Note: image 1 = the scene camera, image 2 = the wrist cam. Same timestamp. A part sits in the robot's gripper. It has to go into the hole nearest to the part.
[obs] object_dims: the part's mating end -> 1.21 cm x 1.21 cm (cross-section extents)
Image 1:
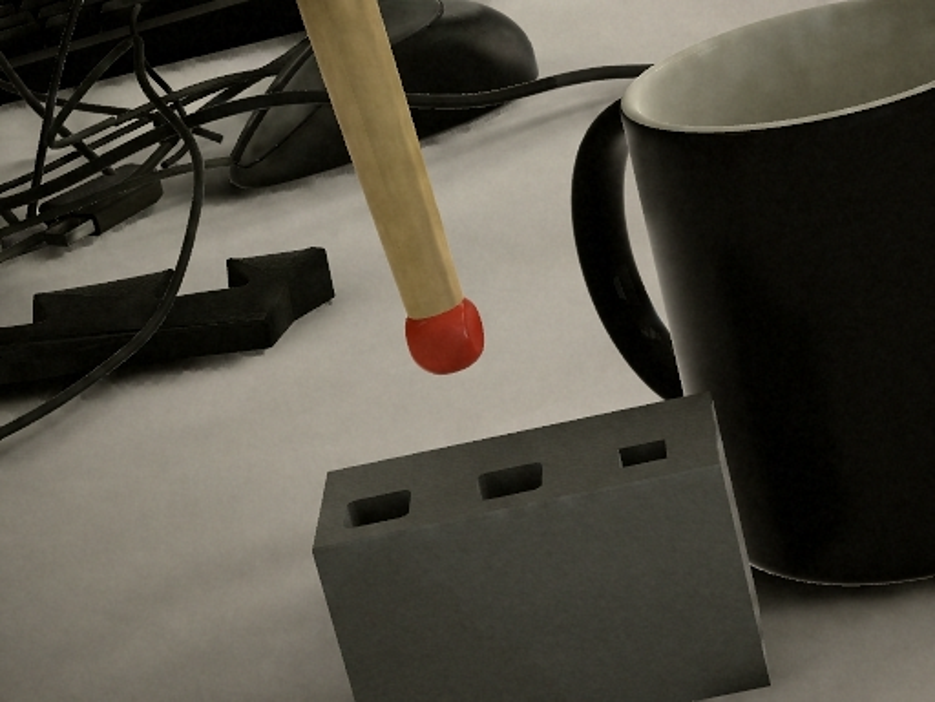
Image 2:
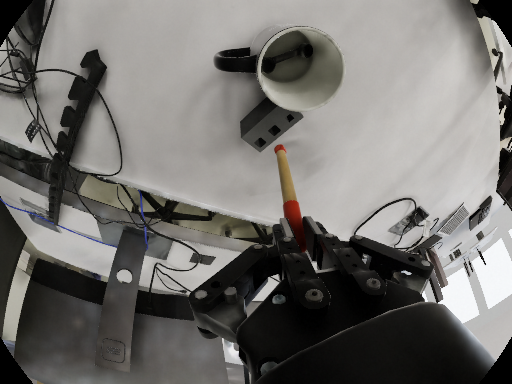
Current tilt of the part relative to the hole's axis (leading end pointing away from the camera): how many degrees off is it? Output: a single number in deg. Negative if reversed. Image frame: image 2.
-1

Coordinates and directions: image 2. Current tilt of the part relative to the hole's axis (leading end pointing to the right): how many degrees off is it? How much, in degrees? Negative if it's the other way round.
3

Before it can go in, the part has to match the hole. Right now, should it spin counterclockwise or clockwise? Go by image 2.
counterclockwise

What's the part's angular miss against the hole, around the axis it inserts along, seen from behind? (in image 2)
11 degrees clockwise

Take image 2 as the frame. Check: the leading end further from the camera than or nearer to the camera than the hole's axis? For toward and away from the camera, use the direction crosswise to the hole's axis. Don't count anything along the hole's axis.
Further
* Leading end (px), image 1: x=455, y=365
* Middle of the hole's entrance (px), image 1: x=509, y=481
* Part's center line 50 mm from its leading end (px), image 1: x=373, y=114
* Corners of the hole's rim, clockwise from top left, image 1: x=477, y=474, x=542, y=461, x=542, y=488, x=475, y=502
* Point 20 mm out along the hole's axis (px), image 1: x=484, y=386
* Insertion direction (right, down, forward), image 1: [0.24, 0.91, 0.34]
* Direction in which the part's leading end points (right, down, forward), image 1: [0.29, 0.90, 0.33]
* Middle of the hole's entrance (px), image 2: x=274, y=130
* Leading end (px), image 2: x=279, y=147
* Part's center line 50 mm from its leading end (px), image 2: x=285, y=176
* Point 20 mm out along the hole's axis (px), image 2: x=277, y=138
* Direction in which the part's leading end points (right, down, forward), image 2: [-0.04, -0.76, 0.64]
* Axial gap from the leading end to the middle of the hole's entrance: 27.8 mm
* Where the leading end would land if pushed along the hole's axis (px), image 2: x=276, y=135
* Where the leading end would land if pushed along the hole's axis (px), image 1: x=490, y=500

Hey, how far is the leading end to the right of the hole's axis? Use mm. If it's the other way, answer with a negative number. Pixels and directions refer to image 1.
-4.4

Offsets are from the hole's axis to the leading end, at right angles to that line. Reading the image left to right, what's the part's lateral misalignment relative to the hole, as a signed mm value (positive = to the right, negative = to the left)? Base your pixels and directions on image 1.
-4.4 mm

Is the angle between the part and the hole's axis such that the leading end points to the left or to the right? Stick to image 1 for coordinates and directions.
Right

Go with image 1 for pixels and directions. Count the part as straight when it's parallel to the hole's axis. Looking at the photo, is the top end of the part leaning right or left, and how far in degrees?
Left, 3°
